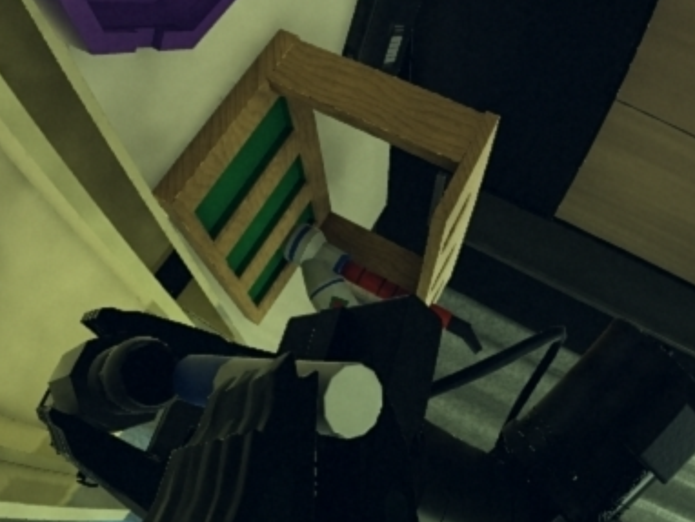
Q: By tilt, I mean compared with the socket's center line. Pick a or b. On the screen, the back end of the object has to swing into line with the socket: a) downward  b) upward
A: b
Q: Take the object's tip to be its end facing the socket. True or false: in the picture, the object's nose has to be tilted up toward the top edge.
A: False
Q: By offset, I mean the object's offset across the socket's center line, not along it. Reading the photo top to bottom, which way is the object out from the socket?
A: Toward the bottom
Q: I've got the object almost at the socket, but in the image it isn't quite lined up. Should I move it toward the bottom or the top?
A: top
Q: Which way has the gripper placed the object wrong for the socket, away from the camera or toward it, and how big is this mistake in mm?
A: Away from the camera, 7 mm.
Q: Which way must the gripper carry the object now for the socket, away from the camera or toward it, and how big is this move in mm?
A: Toward the camera, 7 mm.
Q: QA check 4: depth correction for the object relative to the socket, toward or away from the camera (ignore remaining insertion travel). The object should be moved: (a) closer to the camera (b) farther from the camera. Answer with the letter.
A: a
